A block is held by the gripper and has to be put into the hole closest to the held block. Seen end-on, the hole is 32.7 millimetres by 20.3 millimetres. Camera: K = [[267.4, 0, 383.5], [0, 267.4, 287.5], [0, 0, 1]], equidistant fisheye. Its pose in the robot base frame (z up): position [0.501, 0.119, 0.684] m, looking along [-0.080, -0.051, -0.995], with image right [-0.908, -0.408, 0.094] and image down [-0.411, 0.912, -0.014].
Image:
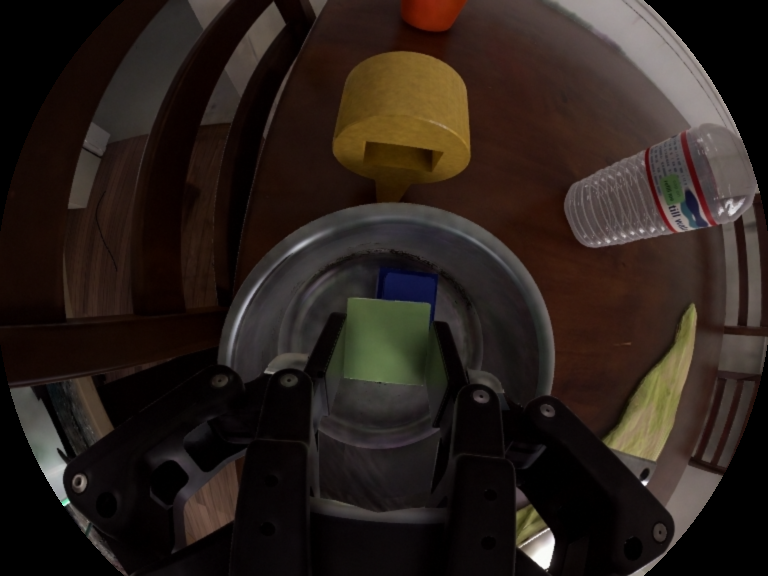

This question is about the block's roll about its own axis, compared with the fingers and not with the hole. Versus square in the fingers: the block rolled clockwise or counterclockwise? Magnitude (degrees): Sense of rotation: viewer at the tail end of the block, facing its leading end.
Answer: counterclockwise, 6°
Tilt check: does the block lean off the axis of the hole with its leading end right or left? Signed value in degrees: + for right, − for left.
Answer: -1
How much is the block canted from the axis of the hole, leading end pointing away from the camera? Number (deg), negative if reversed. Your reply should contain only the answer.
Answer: 0
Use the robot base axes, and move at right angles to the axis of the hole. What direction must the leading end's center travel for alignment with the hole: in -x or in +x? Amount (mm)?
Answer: +x, 1.1 mm
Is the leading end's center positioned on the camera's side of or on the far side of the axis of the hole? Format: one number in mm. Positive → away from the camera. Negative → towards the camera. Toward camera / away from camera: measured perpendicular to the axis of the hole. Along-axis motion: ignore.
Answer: 4.9
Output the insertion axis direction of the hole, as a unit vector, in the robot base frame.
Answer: [0.33, -0.94, 0.00]
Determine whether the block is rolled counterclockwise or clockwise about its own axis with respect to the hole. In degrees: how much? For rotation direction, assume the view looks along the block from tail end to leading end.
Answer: counterclockwise, 11°
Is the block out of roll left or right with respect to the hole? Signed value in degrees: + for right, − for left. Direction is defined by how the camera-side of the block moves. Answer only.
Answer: -11
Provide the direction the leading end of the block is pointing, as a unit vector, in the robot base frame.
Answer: [0.34, -0.94, -0.01]
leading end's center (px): [390, 300]
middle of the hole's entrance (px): [400, 157]
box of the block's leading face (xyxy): [347, 297, 431, 303]
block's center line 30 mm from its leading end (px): [385, 371]
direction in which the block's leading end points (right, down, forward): [0.07, -1.00, 0.03]
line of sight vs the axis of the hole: 61°
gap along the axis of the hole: 61.3 mm
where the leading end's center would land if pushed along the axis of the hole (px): [401, 162]
